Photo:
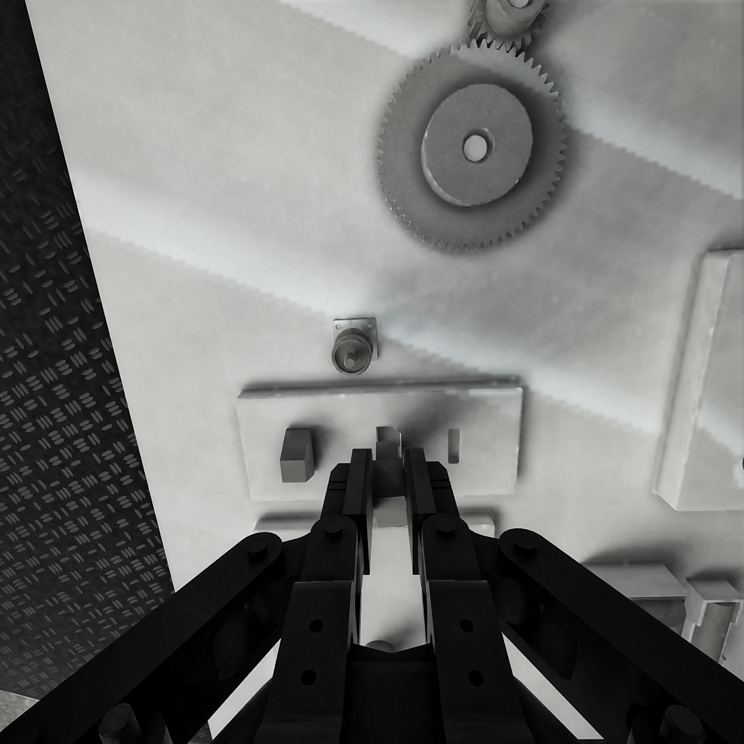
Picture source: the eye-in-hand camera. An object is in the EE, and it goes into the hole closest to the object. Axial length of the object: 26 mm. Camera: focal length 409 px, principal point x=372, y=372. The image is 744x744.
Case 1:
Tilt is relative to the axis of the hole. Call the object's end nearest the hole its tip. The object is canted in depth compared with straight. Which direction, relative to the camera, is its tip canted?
Toward the camera
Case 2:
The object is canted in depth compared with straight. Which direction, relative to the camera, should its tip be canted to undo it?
Away from the camera
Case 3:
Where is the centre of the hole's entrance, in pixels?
x=389, y=446
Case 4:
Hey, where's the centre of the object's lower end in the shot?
x=389, y=453
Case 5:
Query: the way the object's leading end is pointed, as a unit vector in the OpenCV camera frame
[0.01, -0.68, 0.73]
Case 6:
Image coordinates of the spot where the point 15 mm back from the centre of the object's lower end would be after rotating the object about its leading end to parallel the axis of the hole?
x=390, y=473
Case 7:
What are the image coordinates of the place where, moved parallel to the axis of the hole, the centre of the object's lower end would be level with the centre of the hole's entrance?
x=389, y=445
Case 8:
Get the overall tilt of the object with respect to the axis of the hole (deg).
24.6
